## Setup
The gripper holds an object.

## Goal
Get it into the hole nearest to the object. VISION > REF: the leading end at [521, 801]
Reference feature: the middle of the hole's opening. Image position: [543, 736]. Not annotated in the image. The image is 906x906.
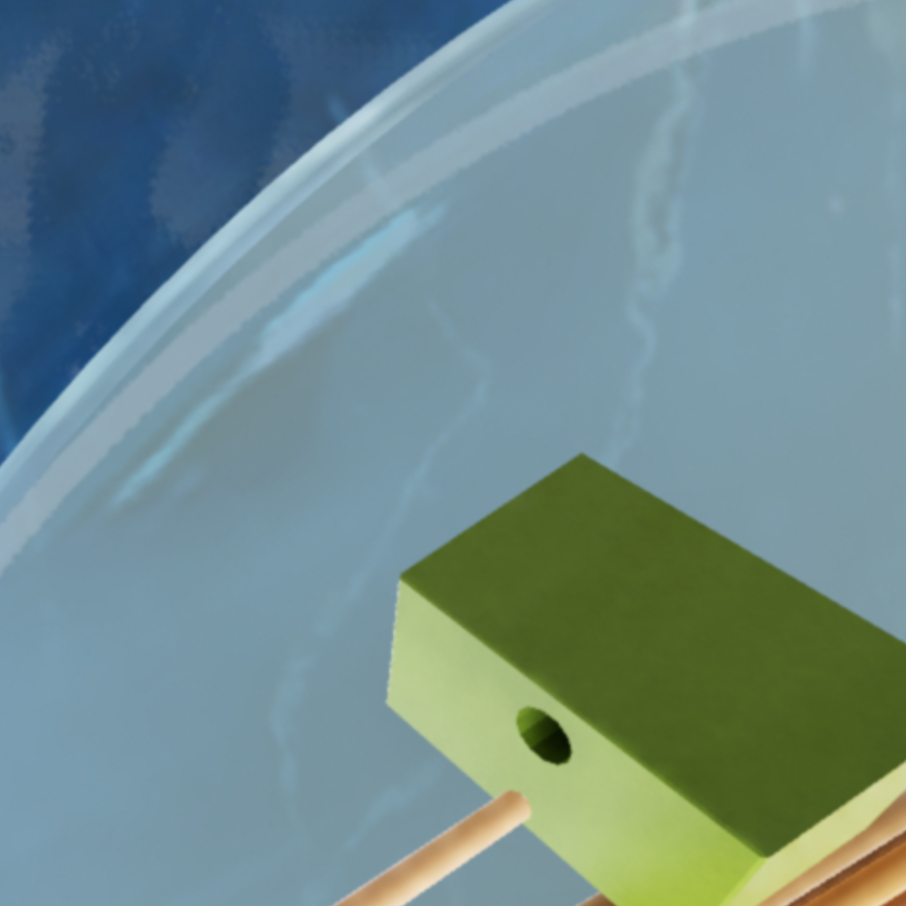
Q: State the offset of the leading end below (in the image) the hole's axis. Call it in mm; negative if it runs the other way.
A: 6
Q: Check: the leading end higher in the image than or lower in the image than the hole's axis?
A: lower
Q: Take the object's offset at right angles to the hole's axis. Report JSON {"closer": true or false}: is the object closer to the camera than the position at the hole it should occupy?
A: {"closer": true}
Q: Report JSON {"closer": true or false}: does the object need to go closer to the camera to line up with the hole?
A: {"closer": false}
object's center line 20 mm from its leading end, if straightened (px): [416, 874]
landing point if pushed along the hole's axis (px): [592, 752]
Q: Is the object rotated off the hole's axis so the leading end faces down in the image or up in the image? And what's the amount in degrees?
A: 0°
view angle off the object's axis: 63°
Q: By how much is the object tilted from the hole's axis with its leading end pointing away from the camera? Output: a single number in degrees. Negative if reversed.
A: 0
